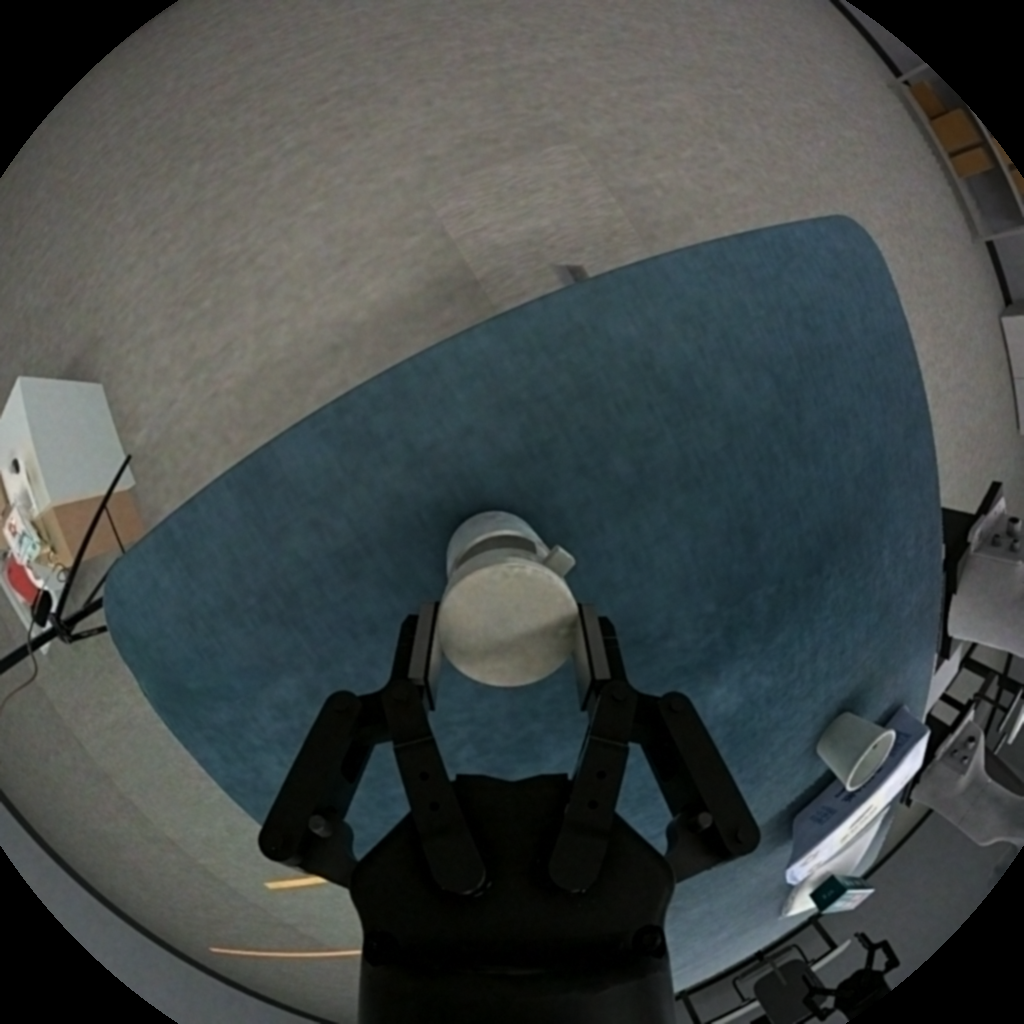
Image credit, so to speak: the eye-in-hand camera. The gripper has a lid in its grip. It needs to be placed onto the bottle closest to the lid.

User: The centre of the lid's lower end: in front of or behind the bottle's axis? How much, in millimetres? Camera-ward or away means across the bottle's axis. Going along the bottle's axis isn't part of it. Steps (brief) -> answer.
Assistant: Leading end at [507, 607], bottle at [504, 586]
Gap along the axis ≈ 6.0 mm
Pushed straight on, it lands at [505, 602]
Its miss has a component of 15.5 px away from the viewer
Scale that way ≈ 2.16 px/mm
Offset = 15.5 / 2.16 = 7.2 mm
Answer: behind, 7.2 mm

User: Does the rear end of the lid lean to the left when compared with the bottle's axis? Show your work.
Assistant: Leading end at [507, 607]
10 mm back along its center line: [507, 619]
If it were straight, that would be at [510, 617]
The difference has a component of 3.3 px to the left
At about 2.54 px/mm, that's 3.3 / 2.54 = 1.3 mm
Its rear end leans asin(1.3 / 10) = 7° that way, so its leading end points to the right
Answer: yes

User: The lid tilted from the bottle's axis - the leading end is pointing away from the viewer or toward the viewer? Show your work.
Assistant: Leading end at [507, 607]
10 mm back along its center line: [507, 619]
If it were straight, that would be at [510, 617]
The difference has a component of 1.0 px away from the viewer
At about 2.27 px/mm, that's 1.0 / 2.27 = 0.4 mm
Its rear end leans asin(0.4 / 10) = 2° that way, so its leading end points toward the viewer
Answer: toward

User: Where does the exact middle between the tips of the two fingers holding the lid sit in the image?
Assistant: [507, 624]

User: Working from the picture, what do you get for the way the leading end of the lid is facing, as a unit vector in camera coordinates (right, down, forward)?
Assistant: [-0.03, -0.25, 0.97]

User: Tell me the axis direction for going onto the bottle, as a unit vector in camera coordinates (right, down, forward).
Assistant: [-0.14, -0.17, 0.97]
